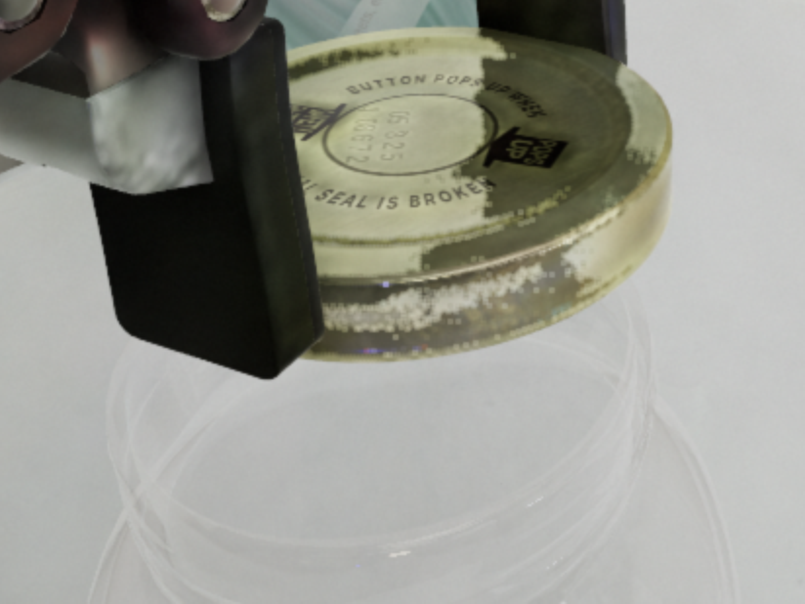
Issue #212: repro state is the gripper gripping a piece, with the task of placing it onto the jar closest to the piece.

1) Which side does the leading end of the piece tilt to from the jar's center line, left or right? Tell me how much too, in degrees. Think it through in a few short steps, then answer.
Leading end at (420, 200)
10 mm back along its center line: (414, 132)
If it were straight, that would be at (412, 134)
The difference has a component of 1.7 px right
At about 8.17 px/mm, that's 1.7 / 8.17 = 0.2 mm
Its back end leans asin(0.2 / 10) = 1° that way, so its leading end points left
=> Left, 1°

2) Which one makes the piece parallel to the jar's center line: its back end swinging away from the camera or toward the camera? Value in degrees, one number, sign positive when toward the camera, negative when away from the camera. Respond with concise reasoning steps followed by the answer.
If it were straight, the piece would be seen about 55° from end-on
It's seen about 59° from end-on
Its back end leans 59 - 55 = 4° away from the camera, so its leading end points toward the camera
=> 4

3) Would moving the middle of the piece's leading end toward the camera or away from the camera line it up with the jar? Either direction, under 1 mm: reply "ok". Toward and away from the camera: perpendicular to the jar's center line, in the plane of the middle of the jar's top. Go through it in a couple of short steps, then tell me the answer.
Leading end at (420, 200), jar at (387, 337)
Gap along the axis ≈ 4.1 mm
Pushed straight on, it lands at (422, 226)
Its miss has a component of 103.8 px away from the camera
Scale that way ≈ 5.07 px/mm
Offset = 103.8 / 5.07 = 20.5 mm
=> Toward

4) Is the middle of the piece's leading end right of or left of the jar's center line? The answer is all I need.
Right
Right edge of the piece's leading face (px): (664, 168)
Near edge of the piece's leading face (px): (445, 359)
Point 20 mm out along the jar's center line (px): (368, 194)
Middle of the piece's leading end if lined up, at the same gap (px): (383, 309)
